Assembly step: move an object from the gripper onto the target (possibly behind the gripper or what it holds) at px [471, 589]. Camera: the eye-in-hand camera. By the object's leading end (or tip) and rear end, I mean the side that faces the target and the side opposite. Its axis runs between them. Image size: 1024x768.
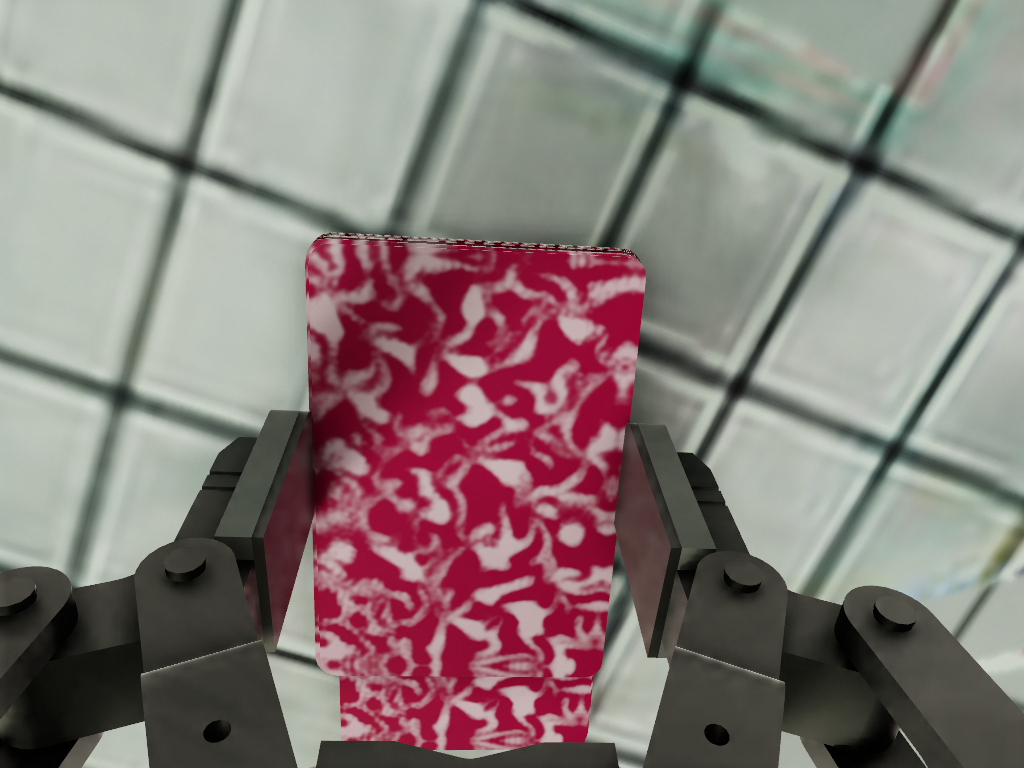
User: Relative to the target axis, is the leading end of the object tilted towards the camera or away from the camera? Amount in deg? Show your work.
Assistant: If it were straight, the object would be seen about 26° from end-on
It's seen about 26° from end-on
Its rear end leans 26 - 26 = 0°
=> 0°

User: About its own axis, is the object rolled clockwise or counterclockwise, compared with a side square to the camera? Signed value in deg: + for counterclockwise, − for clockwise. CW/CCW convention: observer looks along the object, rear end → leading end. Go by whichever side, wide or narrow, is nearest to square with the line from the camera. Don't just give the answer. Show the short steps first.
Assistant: Across its leading end, its midline runs from [315, 465] to [616, 475]
Square to the camera, that would run from [316, 472] to [616, 468]
So it's rolled about 3° clockwise
=> -3

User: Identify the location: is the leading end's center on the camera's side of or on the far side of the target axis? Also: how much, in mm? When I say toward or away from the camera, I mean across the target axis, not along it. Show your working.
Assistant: Leading end at [468, 470], target at [471, 589]
Gap along the axis ≈ 9.7 mm
Pushed straight on, it lands at [467, 449]
Its miss has a component of 139.4 px towards the camera
Scale that way ≈ 4.22 px/mm
Offset = 139.4 / 4.22 = 33.0 mm
=> camera's side, 33.0 mm

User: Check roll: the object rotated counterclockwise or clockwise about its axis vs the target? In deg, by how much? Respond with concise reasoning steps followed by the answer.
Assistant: Across its leading end, its midline runs from [315, 465] to [616, 475]
Matched to the target, that would run from [315, 467] to [616, 473]
So it's rolled about 1° clockwise
=> clockwise, 1°

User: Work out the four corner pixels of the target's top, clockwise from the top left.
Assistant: [329, 393], [623, 401], [587, 750], [339, 751]

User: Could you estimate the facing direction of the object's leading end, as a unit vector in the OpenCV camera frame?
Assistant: [-0.06, -0.34, 0.94]

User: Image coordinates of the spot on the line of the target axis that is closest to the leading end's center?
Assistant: [471, 616]
